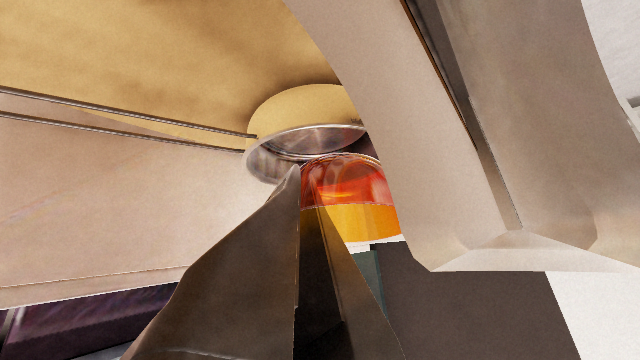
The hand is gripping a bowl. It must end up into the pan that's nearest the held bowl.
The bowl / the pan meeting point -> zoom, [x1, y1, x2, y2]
[200, 0, 530, 330]
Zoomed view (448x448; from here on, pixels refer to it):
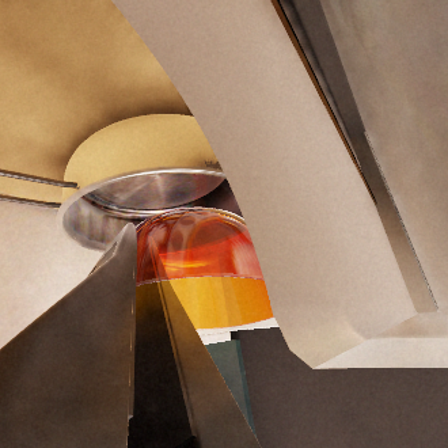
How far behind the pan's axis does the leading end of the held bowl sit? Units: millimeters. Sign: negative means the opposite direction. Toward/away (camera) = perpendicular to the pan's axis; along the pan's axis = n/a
-9.2
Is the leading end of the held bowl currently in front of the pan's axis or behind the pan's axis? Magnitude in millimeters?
in front, 9.2 mm
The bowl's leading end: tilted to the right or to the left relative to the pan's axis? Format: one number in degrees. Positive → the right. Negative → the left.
+2.9
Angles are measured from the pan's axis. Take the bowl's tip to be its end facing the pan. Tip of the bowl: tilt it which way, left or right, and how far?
2.9° to the left
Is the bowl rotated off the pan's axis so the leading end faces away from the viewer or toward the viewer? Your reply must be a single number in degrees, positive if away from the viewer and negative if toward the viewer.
+10.4
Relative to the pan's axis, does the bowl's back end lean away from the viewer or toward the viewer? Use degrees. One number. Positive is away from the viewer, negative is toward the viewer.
-10.4
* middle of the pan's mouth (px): (162, 228)
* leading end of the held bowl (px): (188, 238)
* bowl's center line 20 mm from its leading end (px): (192, 279)
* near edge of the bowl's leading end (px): (188, 204)
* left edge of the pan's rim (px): (70, 238)
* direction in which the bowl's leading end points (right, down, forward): [-0.02, -0.88, 0.48]
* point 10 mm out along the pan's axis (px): (164, 246)
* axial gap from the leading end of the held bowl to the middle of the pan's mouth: 10.3 mm
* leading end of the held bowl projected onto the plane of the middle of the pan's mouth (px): (186, 217)
